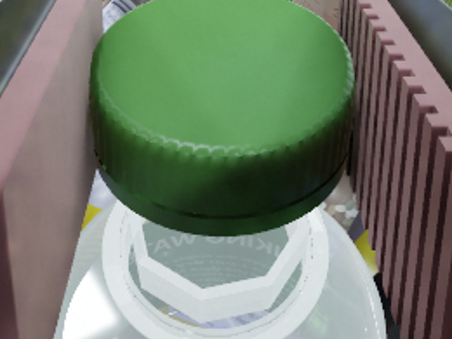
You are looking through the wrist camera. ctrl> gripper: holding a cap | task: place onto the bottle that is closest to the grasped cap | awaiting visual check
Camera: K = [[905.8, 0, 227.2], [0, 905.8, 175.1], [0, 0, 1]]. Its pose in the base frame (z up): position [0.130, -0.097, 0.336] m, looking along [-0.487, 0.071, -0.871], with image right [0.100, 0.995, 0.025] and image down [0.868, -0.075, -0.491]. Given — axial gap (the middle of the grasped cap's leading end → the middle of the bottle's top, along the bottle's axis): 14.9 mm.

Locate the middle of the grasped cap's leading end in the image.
(221,139)

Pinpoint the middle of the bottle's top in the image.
(216,213)

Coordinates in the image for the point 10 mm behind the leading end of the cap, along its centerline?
(222,72)

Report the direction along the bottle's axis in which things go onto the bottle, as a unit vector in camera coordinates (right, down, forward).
[-0.03, 0.49, 0.87]

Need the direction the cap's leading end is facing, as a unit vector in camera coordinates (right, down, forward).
[-0.02, 0.70, 0.72]

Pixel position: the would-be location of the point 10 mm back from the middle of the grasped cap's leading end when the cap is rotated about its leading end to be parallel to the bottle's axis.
(222,89)

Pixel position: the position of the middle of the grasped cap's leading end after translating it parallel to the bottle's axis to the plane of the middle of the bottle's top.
(218,200)

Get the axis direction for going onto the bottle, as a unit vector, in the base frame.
[0.00, 0.00, -1.00]

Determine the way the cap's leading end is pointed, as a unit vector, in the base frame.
[0.25, -0.02, -0.97]

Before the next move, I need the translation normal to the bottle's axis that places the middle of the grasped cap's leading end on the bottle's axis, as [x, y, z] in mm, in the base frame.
[1.8, -0.4, 0.0]

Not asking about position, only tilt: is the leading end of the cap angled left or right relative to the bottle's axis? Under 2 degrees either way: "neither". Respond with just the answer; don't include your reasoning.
neither

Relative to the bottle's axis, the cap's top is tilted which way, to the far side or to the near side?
far side

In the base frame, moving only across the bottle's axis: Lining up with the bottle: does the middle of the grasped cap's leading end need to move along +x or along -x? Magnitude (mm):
+x, 2 mm

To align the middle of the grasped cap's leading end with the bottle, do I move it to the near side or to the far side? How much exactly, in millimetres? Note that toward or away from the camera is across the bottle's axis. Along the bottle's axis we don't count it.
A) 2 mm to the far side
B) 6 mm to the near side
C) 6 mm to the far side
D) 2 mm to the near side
D

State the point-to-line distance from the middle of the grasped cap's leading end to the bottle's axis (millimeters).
2 mm
